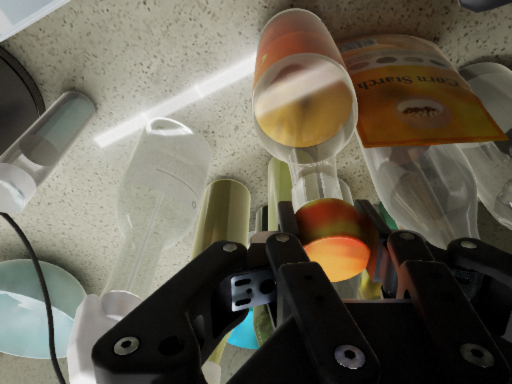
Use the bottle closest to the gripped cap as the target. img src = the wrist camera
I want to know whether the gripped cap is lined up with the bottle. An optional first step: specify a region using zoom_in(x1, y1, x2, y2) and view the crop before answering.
zoom_in(260, 170, 370, 280)
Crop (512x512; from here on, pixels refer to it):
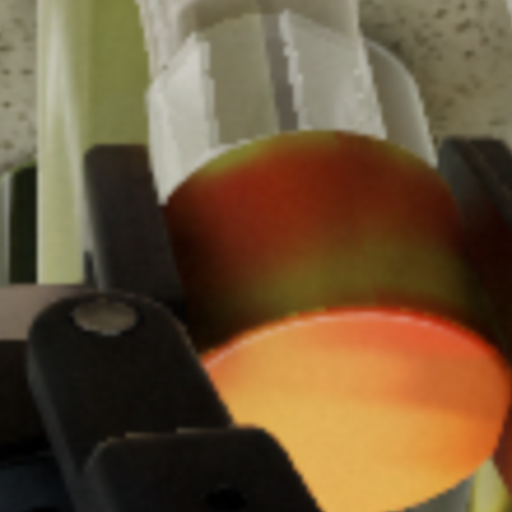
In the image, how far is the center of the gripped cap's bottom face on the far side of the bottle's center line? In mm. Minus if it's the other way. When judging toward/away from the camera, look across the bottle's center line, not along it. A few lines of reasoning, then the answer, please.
Leading end at [301, 238], bottle at [280, 221]
Gap along the axis ≈ 4.8 mm
Pushed straight on, it lands at [295, 204]
Its miss has a component of 14.8 px nearer to the camera
Scale that way ≈ 7.01 px/mm
Offset = 14.8 / 7.01 = 2.1 mm
Answer: -2.1
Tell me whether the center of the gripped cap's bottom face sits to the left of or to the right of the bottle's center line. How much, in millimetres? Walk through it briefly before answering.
Leading end at [301, 238], bottle at [280, 221]
Gap along the axis ≈ 4.8 mm
Pushed straight on, it lands at [295, 204]
Its miss has a component of 17.3 px to the right
Scale that way ≈ 10.02 px/mm
Offset = 17.3 / 10.02 = 1.7 mm
Answer: right, 1.7 mm
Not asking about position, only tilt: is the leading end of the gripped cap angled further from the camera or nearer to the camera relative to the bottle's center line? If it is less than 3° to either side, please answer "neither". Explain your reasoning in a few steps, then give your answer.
If it were straight, the gripped cap would be seen about 46° from end-on
It's seen about 47° from end-on
Its tail end leans 47 - 46 = 1° further from the camera, so its leading end points nearer to the camera
Answer: neither
